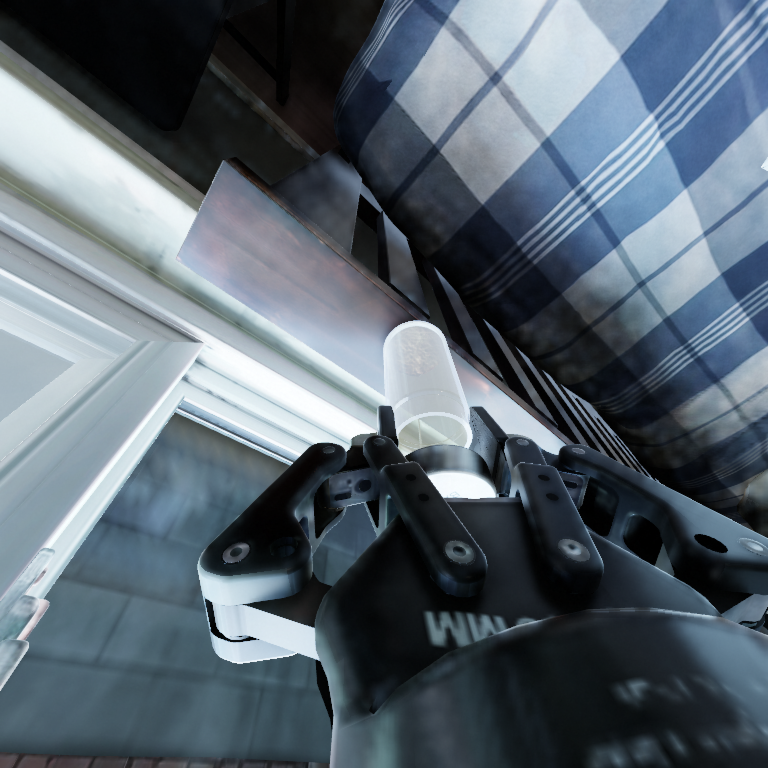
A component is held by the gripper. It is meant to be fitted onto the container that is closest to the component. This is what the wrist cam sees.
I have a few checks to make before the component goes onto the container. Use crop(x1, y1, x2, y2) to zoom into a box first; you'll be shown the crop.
crop(360, 380, 510, 530)
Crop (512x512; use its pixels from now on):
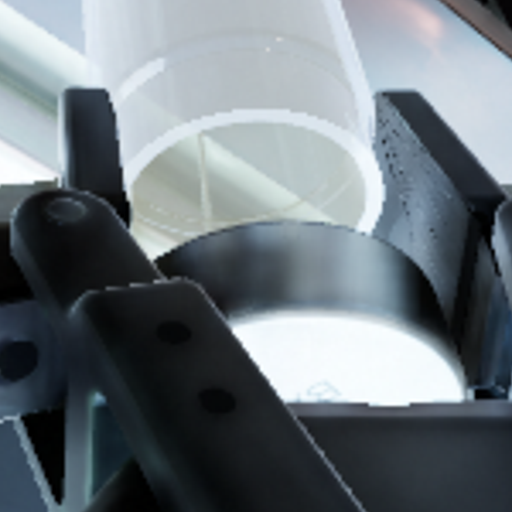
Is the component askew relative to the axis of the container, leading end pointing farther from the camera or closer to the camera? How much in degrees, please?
1.2° farther
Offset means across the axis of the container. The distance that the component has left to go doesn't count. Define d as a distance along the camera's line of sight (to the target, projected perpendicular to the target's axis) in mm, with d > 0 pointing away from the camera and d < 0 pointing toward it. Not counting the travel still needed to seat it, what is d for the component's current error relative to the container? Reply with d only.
4.8
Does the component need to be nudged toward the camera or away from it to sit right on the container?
Toward it
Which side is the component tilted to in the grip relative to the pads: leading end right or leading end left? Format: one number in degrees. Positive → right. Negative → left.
0.4
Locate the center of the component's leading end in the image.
[267, 335]
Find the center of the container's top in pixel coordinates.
[245, 209]
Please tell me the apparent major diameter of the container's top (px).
276
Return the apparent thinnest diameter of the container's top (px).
185
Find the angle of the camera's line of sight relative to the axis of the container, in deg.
48.3
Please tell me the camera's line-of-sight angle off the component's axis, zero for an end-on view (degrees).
53.2
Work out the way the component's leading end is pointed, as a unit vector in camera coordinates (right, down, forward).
[-0.03, -0.59, 0.80]
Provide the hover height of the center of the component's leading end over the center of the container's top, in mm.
17.5
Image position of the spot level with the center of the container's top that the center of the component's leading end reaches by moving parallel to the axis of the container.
[248, 232]
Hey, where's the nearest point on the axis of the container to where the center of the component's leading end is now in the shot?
[265, 312]
